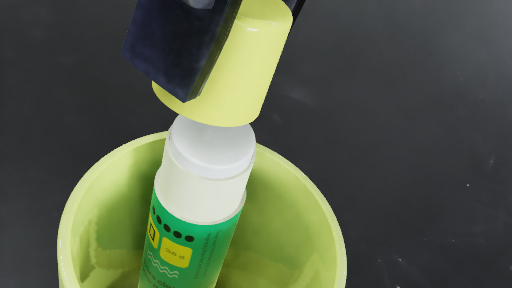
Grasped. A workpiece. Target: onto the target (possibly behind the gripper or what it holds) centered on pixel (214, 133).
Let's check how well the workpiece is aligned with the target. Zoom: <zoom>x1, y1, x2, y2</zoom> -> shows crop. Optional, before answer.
<zoom>120, 0, 350, 230</zoom>
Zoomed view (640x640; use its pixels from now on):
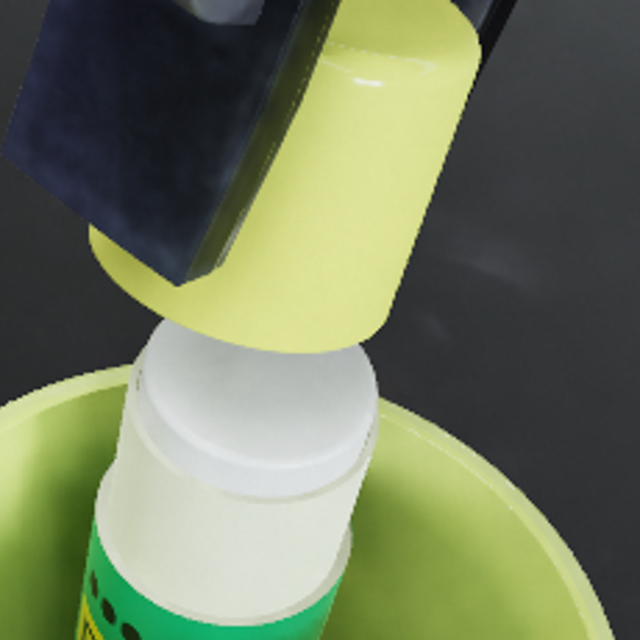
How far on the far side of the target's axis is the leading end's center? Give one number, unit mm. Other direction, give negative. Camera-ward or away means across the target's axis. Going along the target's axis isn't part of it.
+2.1
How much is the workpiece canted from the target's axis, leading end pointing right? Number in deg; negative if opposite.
-4
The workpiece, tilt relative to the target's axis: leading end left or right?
Left
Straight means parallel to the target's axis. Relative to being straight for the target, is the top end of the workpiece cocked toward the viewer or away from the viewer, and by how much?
Away from the viewer, 14°
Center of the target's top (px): (263, 371)
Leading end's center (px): (241, 263)
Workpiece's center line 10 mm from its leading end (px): (269, 176)
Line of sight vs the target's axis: 44°
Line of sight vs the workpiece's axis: 61°
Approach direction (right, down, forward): [-0.22, 0.66, 0.72]
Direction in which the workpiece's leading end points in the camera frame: [-0.31, 0.79, 0.52]
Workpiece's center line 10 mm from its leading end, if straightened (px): (258, 188)
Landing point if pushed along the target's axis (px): (223, 347)
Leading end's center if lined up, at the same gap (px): (283, 288)
